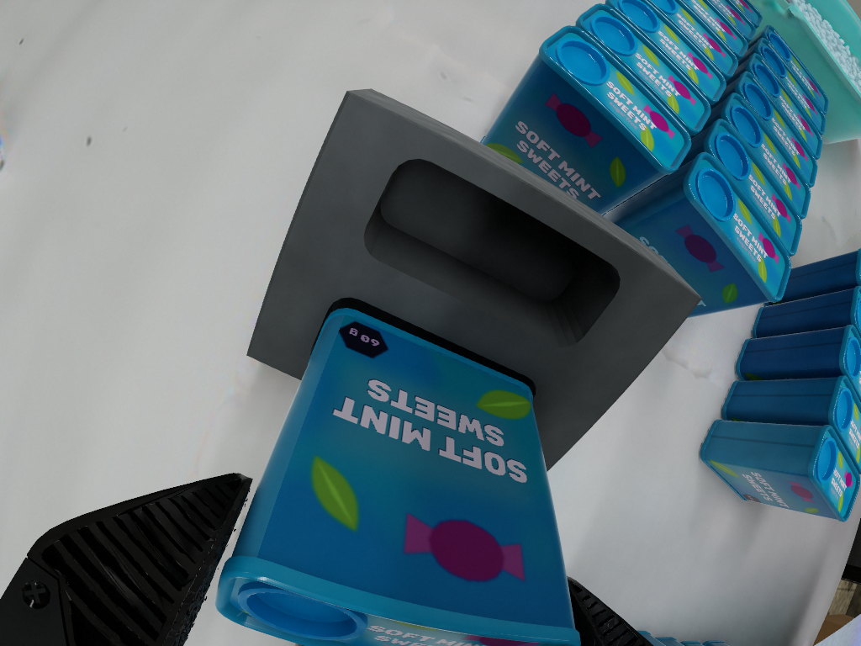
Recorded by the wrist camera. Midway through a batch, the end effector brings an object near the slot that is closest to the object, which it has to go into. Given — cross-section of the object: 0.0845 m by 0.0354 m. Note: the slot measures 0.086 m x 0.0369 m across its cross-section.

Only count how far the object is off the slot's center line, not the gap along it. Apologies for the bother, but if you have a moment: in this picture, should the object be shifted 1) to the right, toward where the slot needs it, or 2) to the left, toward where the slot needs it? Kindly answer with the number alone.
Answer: 1
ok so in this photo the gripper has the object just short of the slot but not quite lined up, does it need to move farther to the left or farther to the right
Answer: farther to the right
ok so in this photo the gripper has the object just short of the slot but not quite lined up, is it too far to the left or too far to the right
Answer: too far to the left
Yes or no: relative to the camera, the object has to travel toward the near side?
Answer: Yes
